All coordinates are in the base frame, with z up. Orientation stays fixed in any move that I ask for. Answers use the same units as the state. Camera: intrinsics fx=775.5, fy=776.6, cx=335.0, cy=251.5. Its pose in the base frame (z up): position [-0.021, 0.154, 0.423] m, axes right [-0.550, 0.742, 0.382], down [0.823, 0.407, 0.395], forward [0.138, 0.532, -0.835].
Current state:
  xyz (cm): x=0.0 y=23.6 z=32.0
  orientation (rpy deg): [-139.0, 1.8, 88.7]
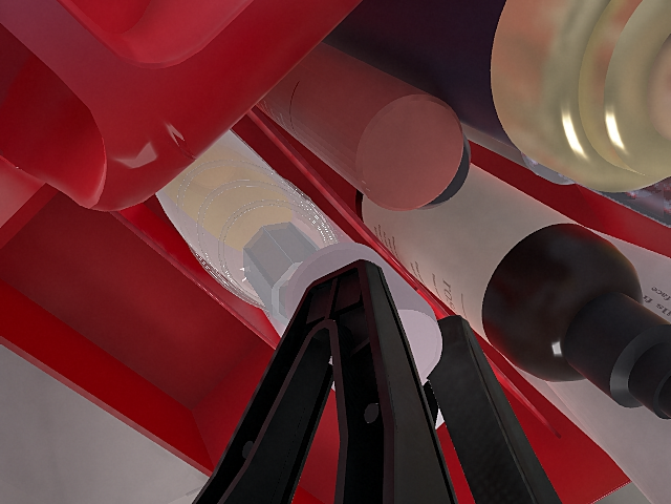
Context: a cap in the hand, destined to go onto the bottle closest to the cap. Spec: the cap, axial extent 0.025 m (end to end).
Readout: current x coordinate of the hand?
0.0 cm
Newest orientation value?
[-139.0, 1.8, 88.7]
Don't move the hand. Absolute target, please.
x=0.0 y=23.6 z=32.0
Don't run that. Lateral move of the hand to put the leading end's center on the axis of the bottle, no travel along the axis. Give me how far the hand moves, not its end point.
x=0.5 y=0.1 z=0.0
